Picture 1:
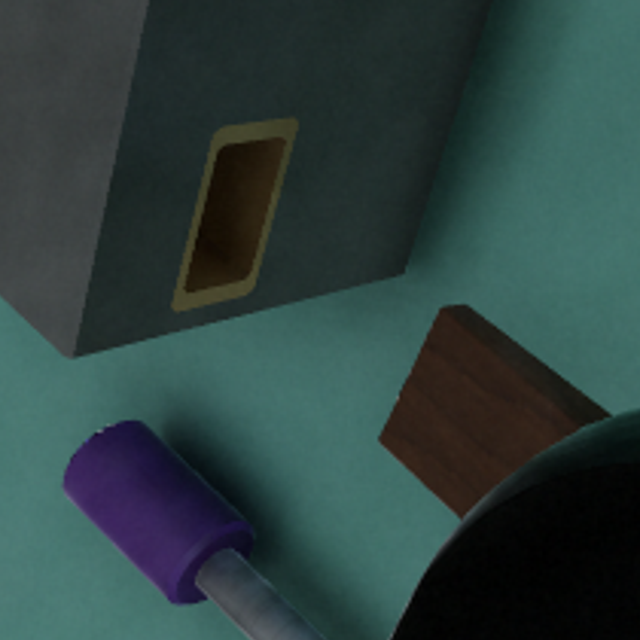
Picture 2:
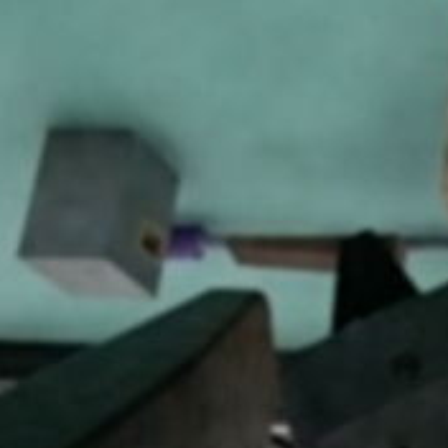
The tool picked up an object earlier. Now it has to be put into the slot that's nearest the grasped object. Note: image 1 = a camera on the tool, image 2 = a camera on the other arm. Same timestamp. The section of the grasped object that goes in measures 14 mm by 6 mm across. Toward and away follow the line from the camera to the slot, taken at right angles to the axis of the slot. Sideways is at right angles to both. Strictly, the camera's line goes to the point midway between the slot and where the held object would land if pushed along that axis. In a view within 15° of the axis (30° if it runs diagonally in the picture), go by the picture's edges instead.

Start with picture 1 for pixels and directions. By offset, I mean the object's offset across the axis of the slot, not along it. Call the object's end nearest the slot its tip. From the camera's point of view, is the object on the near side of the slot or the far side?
The near side.
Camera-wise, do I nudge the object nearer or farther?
farther
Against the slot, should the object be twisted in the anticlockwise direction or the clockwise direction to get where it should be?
anticlockwise
